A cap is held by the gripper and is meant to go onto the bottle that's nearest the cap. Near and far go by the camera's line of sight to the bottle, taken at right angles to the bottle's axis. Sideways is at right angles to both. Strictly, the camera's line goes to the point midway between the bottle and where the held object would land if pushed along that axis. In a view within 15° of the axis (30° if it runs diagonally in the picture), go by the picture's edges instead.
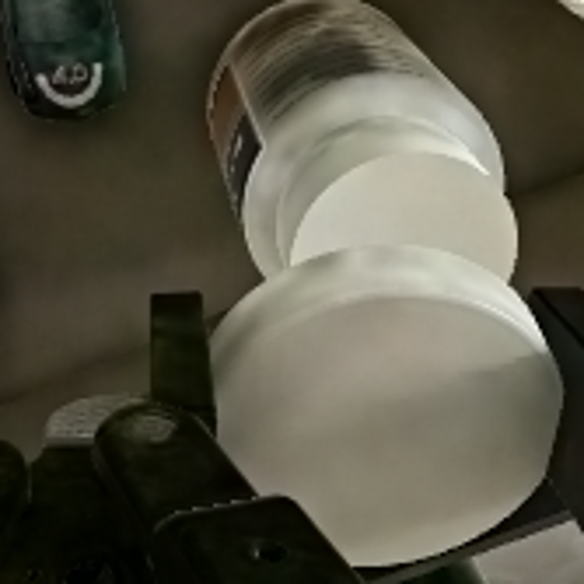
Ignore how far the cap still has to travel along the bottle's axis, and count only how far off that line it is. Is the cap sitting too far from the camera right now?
No
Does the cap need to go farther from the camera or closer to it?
Farther from the camera, by 16 mm.
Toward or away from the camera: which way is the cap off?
Toward the camera
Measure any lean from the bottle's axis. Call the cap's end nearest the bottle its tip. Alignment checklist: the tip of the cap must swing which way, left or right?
left
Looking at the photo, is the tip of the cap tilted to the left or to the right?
To the right.
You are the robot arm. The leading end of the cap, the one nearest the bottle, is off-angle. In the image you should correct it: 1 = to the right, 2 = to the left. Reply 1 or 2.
2
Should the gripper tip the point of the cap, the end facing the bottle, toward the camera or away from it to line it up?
Away from it
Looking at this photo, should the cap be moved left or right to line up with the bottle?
It should be moved right.
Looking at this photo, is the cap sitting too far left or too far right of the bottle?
It's sitting too far left.
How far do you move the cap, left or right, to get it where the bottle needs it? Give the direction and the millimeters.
14 mm right
